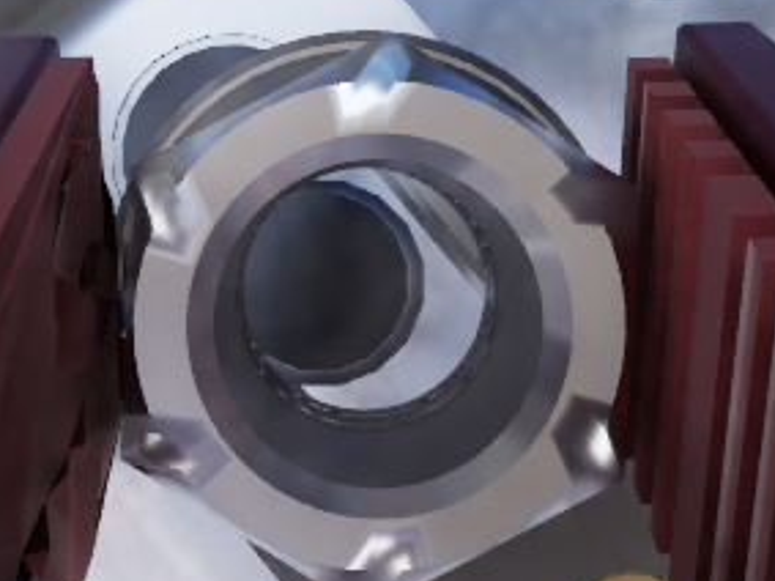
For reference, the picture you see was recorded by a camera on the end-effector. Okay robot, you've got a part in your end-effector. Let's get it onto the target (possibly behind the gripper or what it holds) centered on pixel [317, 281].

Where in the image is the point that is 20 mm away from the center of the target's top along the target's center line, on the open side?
[296, 271]
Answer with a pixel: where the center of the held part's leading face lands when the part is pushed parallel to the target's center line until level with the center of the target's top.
[367, 292]
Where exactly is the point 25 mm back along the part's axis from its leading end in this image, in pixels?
[379, 326]
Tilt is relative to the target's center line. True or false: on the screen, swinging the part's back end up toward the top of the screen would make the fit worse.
False
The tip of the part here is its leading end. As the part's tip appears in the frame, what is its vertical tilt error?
Tip tilted up
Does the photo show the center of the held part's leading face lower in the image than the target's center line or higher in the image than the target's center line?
Lower
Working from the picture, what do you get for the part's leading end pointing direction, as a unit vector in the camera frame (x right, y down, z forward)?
[0.00, -0.02, 1.00]
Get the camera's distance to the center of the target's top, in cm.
9.8 cm
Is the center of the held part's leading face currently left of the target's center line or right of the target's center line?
Right
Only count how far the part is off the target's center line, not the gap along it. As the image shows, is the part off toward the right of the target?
Yes
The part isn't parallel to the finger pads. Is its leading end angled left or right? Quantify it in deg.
0°
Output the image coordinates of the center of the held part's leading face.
[364, 289]
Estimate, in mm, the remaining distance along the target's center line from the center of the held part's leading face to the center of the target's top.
Hard to tell from nearly end-on: about 8 to 19 mm. A side view would settle it.
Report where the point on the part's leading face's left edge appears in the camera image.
[109, 290]
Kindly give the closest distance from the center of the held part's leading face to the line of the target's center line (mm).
3.5 mm
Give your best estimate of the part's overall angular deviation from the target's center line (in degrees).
6°
